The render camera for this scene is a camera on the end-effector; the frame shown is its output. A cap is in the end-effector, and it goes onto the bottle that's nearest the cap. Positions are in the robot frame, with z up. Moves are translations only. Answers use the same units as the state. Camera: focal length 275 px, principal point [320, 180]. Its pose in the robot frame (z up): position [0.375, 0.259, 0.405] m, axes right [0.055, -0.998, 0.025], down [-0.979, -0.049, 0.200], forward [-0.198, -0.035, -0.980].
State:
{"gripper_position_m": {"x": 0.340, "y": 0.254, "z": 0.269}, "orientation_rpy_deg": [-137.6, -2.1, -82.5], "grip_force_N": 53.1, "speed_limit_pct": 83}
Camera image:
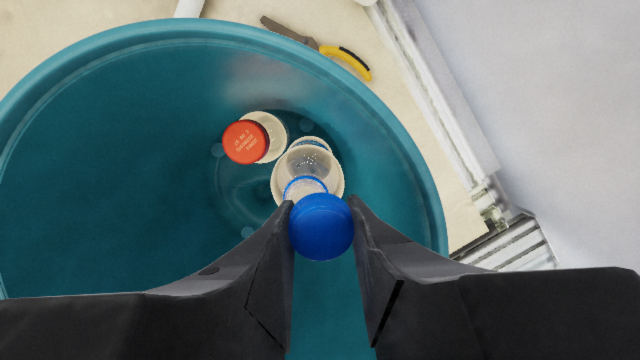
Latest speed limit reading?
83%
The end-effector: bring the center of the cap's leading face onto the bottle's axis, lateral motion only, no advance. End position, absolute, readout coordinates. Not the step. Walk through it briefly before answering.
Now at {"x": 0.340, "y": 0.254, "z": 0.269}
Move by {"x": -0.003, "y": 0.008, "z": 0.000}
x: 0.340 - 0.003 = 0.337
y: 0.254 + 0.008 = 0.262
z: 0.269 + 0.000 = 0.269
Final answer: {"x": 0.337, "y": 0.262, "z": 0.269}
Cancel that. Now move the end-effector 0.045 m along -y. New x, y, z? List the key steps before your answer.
Now at {"x": 0.340, "y": 0.254, "z": 0.269}
Move by {"x": 0.000, "y": -0.045, "z": 0.000}
x: 0.340 + 0.000 = 0.340
y: 0.254 - 0.045 = 0.209
z: 0.269 + 0.000 = 0.269
Final answer: {"x": 0.340, "y": 0.209, "z": 0.269}
